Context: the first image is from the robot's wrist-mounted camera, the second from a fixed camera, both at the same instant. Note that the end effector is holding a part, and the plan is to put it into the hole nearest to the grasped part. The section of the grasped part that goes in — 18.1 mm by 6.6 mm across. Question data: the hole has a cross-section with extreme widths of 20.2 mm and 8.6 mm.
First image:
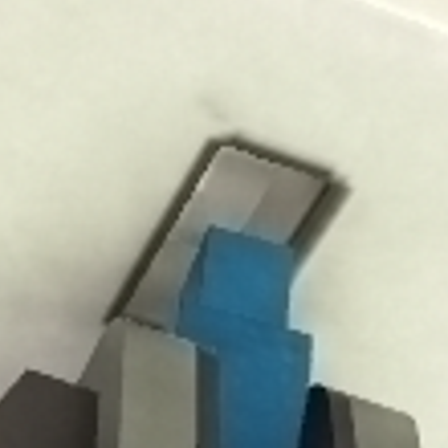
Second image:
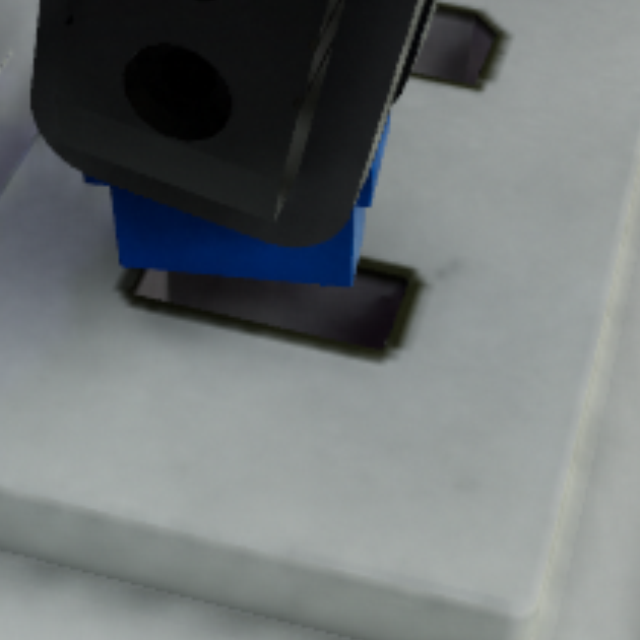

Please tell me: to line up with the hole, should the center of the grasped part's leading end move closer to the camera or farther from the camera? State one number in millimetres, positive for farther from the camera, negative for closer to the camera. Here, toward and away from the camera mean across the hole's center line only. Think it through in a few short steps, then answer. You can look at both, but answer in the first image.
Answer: The first image: leading end at (217, 312), hole at (220, 256)
The second image: leading end at (243, 250), hole at (270, 284)
Let g be the gap along the axis, d the offset away from the first image's camera, and s the offset to the right in the first image
s ≈ 0.0 mm
In the first image it looks 4.1 mm out along the axis: 0.71 g + 0.7 d = 4.1
In the second image it looks -2.2 mm across the axis (right is positive): -0.99 d + 0.12 s = -2.2
Solving: g = 3.6 mm, d = 2.2 mm
=> -2.2
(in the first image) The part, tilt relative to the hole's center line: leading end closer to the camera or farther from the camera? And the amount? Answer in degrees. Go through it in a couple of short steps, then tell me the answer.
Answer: Leading end at (217, 312)
10 mm back along its center line: (205, 419)
If it were straight, that would be at (212, 415)
The difference has a component of 4.1 px farther from the camera
At about 9.21 px/mm, that's 4.1 / 9.21 = 0.4 mm
Its rear end leans asin(0.4 / 10) = 2° that way, so its leading end points closer to the camera
=> 2° closer
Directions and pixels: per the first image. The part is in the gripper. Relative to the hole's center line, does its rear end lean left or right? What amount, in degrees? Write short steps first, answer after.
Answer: Leading end at (217, 312)
10 mm back along its center line: (205, 419)
If it were straight, that would be at (212, 415)
The difference has a component of 6.2 px left
At about 14.22 px/mm, that's 6.2 / 14.22 = 0.4 mm
Its rear end leans asin(0.4 / 10) = 2° that way, so its leading end points right
=> 2° left
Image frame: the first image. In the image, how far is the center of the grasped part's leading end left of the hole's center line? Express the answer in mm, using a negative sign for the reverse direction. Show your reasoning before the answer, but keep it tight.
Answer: Leading end at (217, 312), hole at (220, 256)
Gap along the axis ≈ 3.5 mm
Pushed straight in, it lands at (219, 277)
Its miss has a component of 0.3 px left
Scale that way ≈ 13.48 px/mm
Offset = 0.3 / 13.48 = 0.0 mm
=> 0.0
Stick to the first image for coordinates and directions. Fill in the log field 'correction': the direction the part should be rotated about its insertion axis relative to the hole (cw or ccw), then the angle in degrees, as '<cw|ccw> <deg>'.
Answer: cw 7
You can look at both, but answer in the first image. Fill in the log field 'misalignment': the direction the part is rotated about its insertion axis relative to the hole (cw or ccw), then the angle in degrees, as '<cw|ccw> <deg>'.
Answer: ccw 7
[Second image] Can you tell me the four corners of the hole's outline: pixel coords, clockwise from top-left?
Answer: (164, 223), (408, 276), (384, 349), (129, 291)
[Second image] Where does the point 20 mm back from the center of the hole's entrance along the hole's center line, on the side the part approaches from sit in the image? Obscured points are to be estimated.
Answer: (280, 69)
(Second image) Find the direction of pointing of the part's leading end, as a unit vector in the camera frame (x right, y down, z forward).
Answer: [-0.02, 0.69, 0.72]
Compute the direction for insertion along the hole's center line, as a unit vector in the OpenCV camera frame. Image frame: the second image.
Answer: [-0.07, 0.66, 0.75]
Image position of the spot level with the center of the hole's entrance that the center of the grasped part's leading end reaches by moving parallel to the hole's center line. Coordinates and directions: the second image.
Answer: (242, 284)
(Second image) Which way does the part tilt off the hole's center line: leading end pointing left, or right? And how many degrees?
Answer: 3° right
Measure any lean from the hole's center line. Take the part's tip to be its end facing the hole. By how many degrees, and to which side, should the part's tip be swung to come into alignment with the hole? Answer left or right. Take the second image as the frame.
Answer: 3 degrees, left
